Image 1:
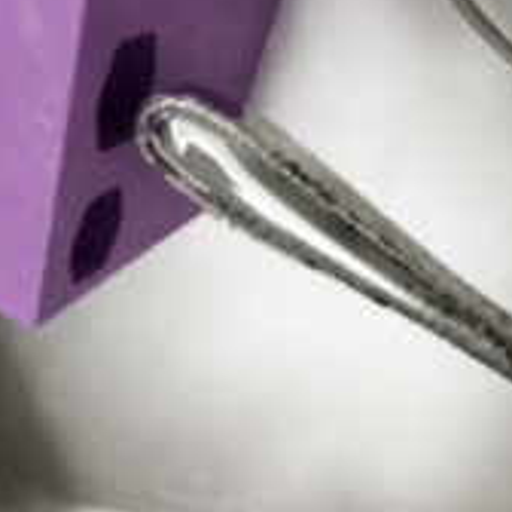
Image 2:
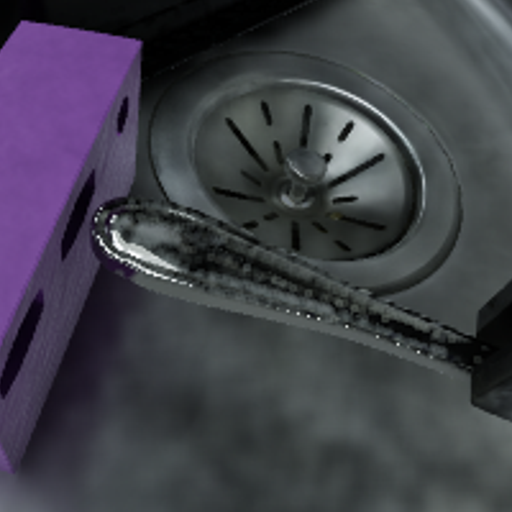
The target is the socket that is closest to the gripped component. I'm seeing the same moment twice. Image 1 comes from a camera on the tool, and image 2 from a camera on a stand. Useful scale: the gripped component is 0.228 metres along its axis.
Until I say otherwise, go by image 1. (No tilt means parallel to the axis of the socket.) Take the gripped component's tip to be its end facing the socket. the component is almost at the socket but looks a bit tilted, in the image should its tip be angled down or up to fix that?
its tip should be angled down.

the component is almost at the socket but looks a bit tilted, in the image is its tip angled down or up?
its tip is angled up.

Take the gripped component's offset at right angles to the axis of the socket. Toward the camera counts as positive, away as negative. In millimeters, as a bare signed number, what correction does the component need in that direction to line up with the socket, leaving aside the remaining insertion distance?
1.0

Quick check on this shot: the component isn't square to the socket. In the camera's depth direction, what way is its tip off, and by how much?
Toward the camera, 3°
